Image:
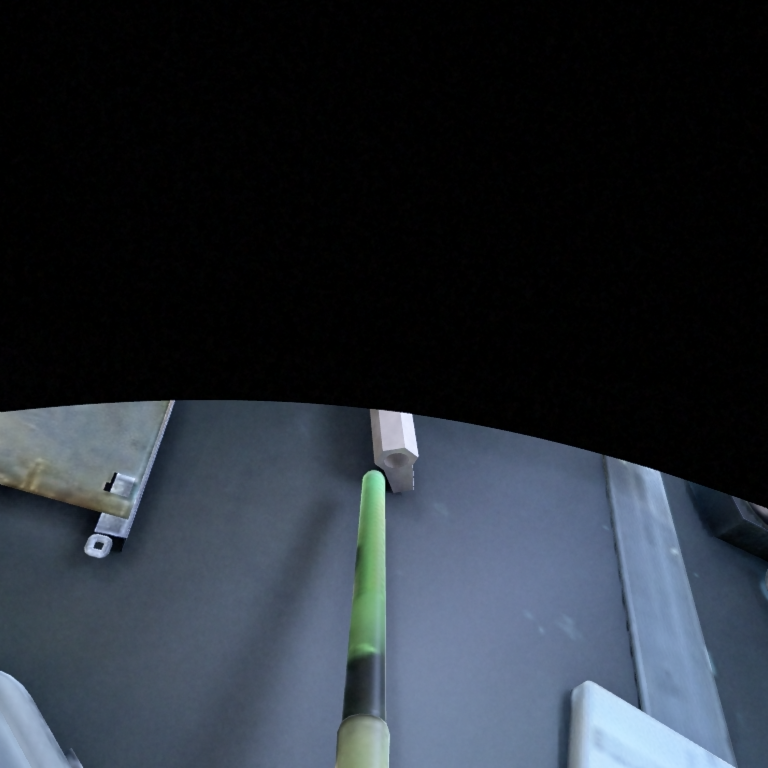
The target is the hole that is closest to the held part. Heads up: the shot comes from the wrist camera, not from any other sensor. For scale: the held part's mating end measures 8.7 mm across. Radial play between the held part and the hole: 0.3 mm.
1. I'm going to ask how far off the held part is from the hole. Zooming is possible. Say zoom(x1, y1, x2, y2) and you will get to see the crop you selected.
zoom(320, 440, 440, 560)
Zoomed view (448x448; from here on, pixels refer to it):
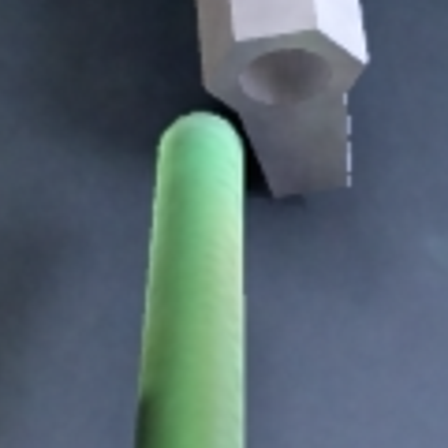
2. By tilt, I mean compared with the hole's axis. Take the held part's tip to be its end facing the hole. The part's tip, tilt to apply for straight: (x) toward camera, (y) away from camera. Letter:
x
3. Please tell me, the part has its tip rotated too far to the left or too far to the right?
Too far to the right.
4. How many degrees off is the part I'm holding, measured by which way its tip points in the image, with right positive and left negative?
4°
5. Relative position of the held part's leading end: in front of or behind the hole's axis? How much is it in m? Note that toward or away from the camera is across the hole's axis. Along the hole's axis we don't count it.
in front, 0.0018 m
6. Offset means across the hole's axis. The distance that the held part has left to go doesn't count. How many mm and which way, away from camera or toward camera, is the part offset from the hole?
1.8 mm toward the camera.
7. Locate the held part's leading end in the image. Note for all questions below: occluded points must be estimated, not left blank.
(201, 137)
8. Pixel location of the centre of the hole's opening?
(286, 77)
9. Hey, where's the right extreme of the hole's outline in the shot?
(332, 72)
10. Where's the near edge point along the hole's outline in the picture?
(283, 48)
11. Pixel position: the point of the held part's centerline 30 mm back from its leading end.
(192, 354)
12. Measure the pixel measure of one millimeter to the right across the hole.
10.0
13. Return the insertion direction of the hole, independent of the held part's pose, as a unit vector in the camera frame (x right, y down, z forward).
[-0.08, -0.71, 0.70]
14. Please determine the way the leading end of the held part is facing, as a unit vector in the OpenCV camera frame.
[0.01, -0.47, 0.88]
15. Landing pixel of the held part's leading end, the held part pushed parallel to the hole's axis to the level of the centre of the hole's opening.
(196, 75)
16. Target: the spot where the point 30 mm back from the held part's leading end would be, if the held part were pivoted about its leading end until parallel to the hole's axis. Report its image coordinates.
(225, 420)
